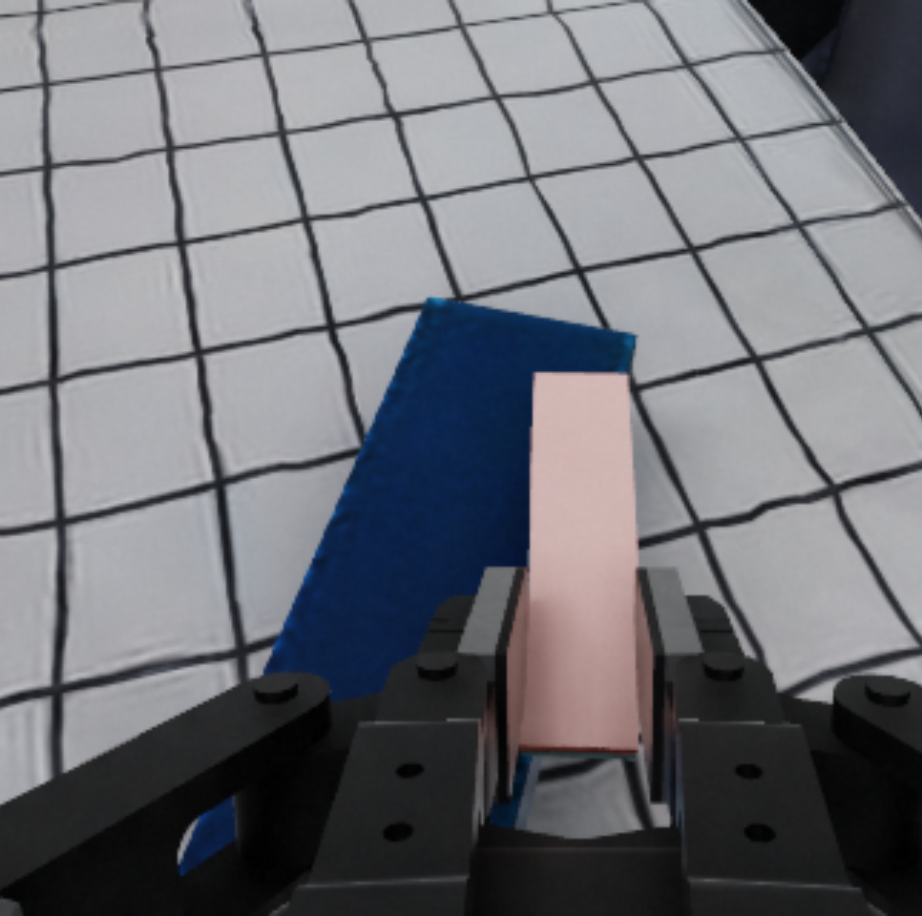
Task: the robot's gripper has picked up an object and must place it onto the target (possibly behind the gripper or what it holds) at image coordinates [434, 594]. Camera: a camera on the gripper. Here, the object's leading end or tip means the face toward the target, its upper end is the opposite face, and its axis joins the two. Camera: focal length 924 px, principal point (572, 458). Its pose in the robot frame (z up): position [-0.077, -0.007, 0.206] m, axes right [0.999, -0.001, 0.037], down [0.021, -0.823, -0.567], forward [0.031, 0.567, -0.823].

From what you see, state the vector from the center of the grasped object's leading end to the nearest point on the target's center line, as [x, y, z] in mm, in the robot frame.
[-28.6, -1.4, 0.0]
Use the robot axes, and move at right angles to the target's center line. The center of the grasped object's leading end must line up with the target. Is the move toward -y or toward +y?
-y
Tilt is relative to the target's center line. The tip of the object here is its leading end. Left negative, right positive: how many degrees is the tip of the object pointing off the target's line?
4.1°
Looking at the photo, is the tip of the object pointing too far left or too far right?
It's pointing too far right.
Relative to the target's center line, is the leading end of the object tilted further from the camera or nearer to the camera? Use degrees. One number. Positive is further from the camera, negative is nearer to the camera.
+7.6
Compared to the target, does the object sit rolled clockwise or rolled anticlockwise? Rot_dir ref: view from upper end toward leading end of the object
Anticlockwise
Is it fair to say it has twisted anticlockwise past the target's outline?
Yes
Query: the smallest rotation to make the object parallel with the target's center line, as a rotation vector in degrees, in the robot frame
[-8, 3, 0]
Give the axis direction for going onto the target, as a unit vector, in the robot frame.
[0.00, 0.00, -1.00]
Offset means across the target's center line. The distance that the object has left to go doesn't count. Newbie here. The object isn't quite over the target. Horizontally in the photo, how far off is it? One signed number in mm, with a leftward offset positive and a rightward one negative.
-28.6 mm
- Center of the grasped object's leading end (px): (581, 554)
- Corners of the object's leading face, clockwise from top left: (535, 384), (630, 384), (636, 759), (521, 758)
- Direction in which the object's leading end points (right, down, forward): [0.02, 0.45, 0.89]
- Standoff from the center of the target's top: 15.1 mm
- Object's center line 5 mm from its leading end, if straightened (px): (582, 540)
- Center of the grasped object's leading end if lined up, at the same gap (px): (427, 557)
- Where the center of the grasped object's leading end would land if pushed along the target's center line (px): (577, 590)
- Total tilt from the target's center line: 8.6 deg
